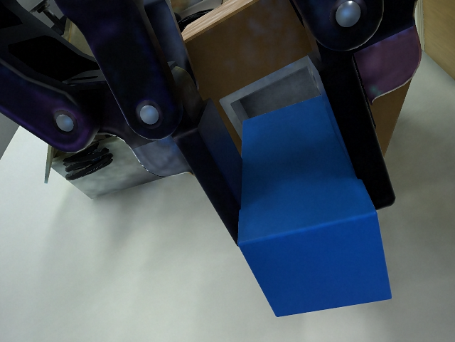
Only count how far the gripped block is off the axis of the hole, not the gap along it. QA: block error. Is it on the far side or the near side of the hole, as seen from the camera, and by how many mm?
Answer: Far side, 6 mm
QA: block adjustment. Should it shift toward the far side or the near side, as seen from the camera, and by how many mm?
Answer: Near side, 6 mm
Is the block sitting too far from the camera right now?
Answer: Yes
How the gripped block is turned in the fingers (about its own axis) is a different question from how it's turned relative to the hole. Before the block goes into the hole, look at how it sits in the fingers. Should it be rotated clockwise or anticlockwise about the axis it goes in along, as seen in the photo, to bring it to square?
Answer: It should be rotated anticlockwise.
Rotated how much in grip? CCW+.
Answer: -5.1°
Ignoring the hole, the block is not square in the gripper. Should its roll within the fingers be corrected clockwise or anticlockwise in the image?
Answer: Anticlockwise
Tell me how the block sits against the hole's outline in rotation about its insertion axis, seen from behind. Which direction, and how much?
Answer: Clockwise, 7.0 degrees
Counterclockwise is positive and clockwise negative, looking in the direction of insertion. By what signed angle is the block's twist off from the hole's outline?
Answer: -7.0°
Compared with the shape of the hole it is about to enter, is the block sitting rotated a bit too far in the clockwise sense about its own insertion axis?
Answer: Yes
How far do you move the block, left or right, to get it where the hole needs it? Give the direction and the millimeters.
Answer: 1 mm left
